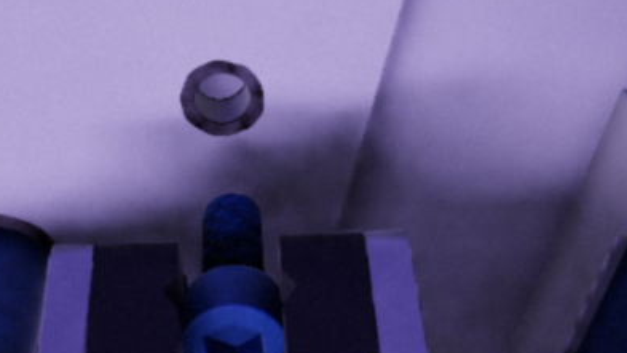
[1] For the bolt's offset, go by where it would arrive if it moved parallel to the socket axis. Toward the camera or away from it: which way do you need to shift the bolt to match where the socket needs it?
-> Toward
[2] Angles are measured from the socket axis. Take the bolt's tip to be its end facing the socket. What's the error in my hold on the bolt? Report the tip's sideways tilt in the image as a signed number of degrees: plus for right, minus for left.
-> 2°
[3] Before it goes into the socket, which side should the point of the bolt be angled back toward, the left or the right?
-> It should be angled back toward the left.
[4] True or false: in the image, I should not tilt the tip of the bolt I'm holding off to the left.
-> False
